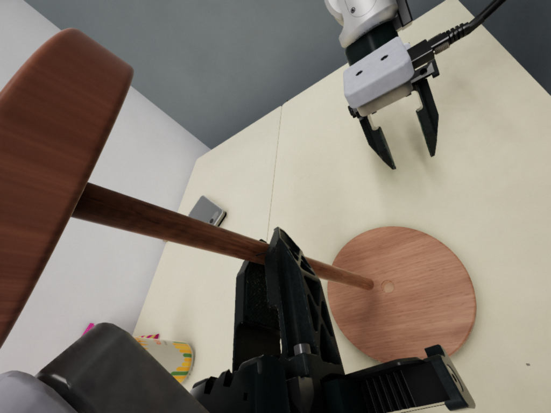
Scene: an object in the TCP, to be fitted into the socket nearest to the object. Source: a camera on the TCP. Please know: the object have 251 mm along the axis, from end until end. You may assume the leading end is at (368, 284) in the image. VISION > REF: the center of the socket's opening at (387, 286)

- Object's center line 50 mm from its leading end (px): (345, 277)
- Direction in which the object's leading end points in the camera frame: [0.66, 0.34, 0.67]

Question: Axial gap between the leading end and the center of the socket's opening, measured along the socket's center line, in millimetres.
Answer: Hard to tell at this size: about 10 to 40 mm. A closer look would settle it.
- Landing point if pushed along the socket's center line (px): (379, 292)

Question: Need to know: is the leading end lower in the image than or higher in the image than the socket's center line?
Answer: Lower

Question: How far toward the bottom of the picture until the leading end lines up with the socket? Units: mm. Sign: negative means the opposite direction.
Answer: -4

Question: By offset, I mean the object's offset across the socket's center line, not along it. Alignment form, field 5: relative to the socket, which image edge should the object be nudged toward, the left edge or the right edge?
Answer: Right edge

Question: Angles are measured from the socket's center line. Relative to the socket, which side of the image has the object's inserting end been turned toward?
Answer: Right

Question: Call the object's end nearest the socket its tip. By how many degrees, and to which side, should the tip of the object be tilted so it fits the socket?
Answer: 5° to the left

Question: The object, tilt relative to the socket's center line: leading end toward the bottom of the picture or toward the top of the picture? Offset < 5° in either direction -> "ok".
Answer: Up

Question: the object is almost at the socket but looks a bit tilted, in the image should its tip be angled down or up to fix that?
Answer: its tip should be angled down.
